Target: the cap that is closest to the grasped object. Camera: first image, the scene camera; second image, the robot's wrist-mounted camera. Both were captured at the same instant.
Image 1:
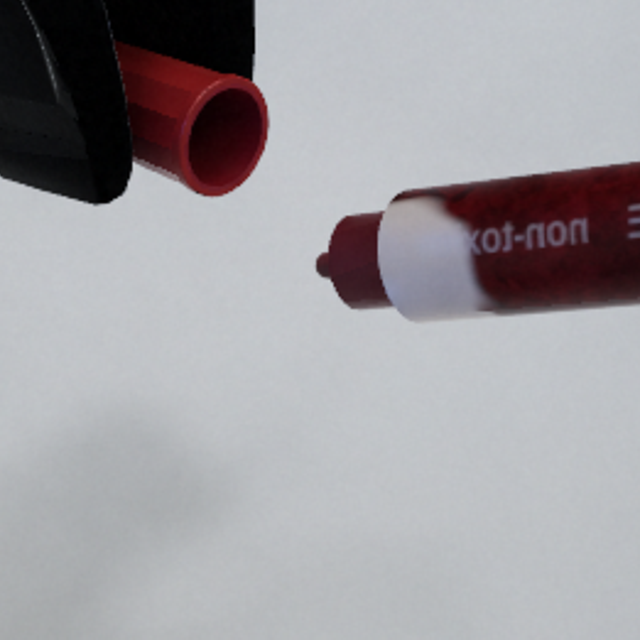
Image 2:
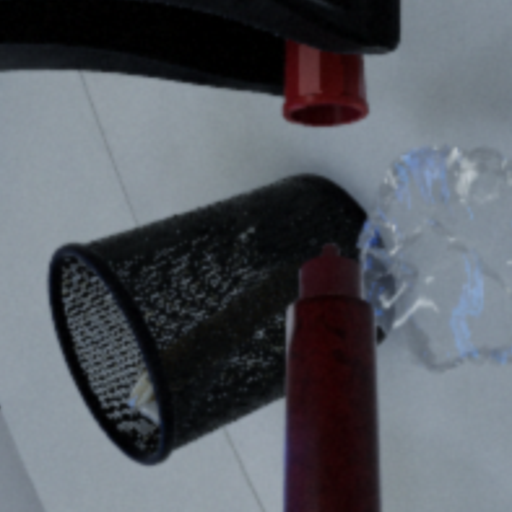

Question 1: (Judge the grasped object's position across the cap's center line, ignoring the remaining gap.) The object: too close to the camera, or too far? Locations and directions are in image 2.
Too far
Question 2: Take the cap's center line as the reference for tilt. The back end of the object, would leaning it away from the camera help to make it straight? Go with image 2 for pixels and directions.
Yes
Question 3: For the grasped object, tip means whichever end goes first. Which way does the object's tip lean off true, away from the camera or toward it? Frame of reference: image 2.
Away
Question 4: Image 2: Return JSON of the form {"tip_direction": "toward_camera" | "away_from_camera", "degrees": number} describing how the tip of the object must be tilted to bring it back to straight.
{"tip_direction": "toward_camera", "degrees": 22}
